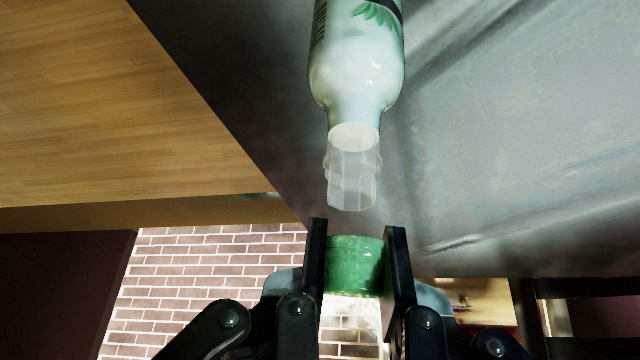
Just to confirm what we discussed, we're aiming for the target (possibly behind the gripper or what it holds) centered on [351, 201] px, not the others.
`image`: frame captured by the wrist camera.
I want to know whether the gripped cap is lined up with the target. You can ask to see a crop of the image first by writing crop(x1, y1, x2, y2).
crop(300, 120, 500, 320)
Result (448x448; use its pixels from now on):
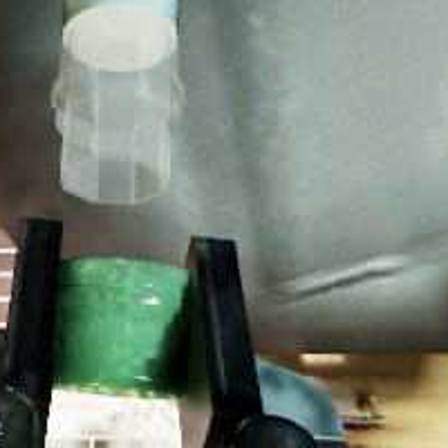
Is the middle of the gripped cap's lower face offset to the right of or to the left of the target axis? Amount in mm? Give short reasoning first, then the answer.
Leading end at (120, 272), target at (114, 181)
Gap along the axis ≈ 18.3 mm
Pushed straight on, it lands at (123, 176)
Its miss has a component of 9.1 px to the right
Scale that way ≈ 5.54 px/mm
Offset = 9.1 / 5.54 = 1.6 mm
Final answer: 1.6 mm right
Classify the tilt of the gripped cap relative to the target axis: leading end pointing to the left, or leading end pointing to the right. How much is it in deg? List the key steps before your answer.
Leading end at (120, 272)
10 mm back along its center line: (117, 332)
If it were straight, that would be at (119, 329)
The difference has a component of 1.5 px to the left
At about 6.07 px/mm, that's 1.5 / 6.07 = 0.2 mm
Its back end leans asin(0.2 / 10) = 1° that way, so its leading end points to the right
Final answer: 1 degree right
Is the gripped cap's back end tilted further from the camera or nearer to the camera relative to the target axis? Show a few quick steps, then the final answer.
Leading end at (120, 272)
10 mm back along its center line: (117, 332)
If it were straight, that would be at (119, 329)
The difference has a component of 3.2 px further from the camera
At about 1.82 px/mm, that's 3.2 / 1.82 = 1.8 mm
Its back end leans asin(1.8 / 10) = 10° that way, so its leading end points nearer to the camera
Final answer: further
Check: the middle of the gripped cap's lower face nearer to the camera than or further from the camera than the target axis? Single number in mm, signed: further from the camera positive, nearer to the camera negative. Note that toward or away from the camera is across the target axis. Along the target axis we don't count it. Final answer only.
-2.3
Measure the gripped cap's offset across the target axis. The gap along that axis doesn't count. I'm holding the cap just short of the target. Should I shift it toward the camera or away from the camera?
I should shift it away from the camera.
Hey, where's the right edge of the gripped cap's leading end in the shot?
(195, 277)
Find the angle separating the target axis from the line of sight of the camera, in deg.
64
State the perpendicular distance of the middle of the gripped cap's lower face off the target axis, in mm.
2.8
